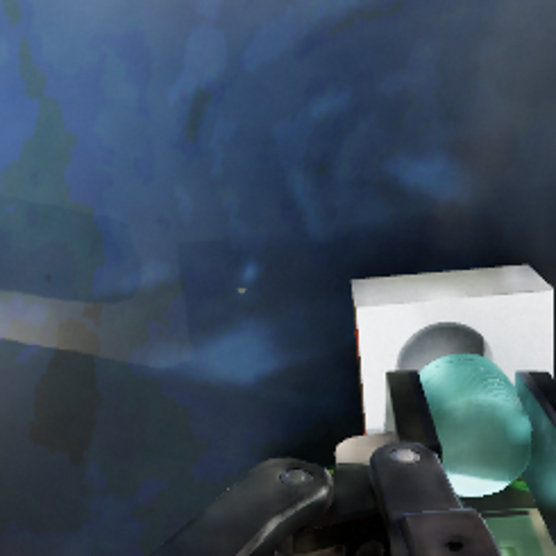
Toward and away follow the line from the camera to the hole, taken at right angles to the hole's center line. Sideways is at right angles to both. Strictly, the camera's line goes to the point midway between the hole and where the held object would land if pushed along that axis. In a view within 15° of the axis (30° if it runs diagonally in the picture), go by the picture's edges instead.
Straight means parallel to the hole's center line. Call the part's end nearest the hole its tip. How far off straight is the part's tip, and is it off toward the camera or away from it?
4.6°, toward the camera
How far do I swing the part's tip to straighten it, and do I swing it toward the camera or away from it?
4.6°, away from the camera
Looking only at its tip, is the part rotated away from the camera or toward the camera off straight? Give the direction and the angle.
Toward the camera, 4.6°
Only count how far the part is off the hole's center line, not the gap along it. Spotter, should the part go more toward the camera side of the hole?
No
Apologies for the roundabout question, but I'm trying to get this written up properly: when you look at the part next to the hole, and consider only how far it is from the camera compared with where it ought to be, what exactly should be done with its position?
Move it farther from the camera
